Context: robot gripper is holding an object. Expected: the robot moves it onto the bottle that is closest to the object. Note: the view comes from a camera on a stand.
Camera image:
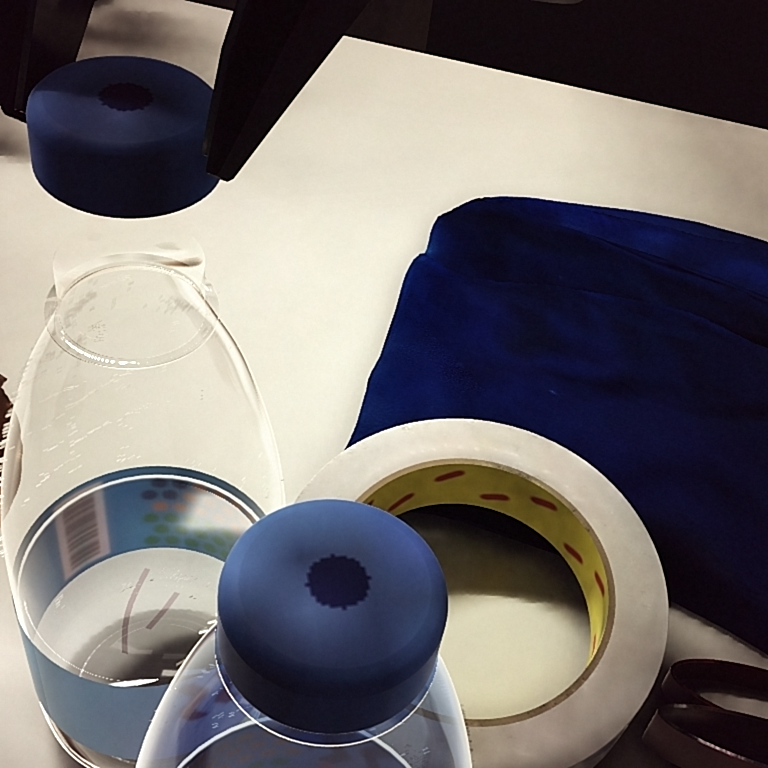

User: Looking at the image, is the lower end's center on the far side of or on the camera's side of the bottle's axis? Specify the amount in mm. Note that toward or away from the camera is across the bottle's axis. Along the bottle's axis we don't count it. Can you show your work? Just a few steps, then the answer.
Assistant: Lower end at [129, 164], bottle at [132, 305]
Gap along the axis ≈ 30.2 mm
Pushed straight on, it lands at [137, 299]
Its miss has a component of 5.2 px away from the camera
Scale that way ≈ 3.43 px/mm
Offset = 5.2 / 3.43 = 1.5 mm
=> far side, 1.5 mm
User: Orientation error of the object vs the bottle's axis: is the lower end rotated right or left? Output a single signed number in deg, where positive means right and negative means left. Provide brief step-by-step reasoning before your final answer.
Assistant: Lower end at [129, 164]
10 mm back along its center line: [127, 112]
If it were straight, that would be at [126, 112]
The difference has a component of 1.0 px right
At about 6.27 px/mm, that's 1.0 / 6.27 = 0.2 mm
Its upper end leans asin(0.2 / 10) = 1° that way, so its lower end points left
=> -1
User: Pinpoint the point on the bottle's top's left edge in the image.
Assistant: [42, 309]
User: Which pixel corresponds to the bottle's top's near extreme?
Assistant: [136, 364]
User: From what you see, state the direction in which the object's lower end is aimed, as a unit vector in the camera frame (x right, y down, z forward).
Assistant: [-0.13, 0.70, 0.70]
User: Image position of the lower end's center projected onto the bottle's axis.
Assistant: [123, 169]
